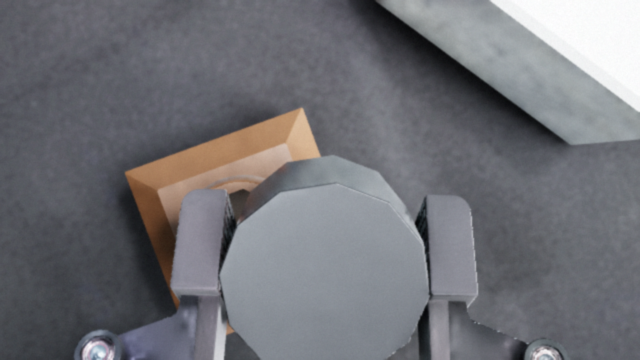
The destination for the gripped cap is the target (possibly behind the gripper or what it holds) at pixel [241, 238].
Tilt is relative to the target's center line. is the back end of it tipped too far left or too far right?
left

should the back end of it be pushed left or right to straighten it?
right

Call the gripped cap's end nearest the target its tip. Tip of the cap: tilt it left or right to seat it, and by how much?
Left by 4°

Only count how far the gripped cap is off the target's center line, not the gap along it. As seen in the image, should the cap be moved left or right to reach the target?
Left

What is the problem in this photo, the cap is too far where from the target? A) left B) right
B

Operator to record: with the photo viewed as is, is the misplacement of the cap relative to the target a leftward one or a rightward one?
Rightward

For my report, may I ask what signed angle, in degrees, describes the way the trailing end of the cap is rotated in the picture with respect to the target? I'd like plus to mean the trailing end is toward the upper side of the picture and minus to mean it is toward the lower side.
-13°

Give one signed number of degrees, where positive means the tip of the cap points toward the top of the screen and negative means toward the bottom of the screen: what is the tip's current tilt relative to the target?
13
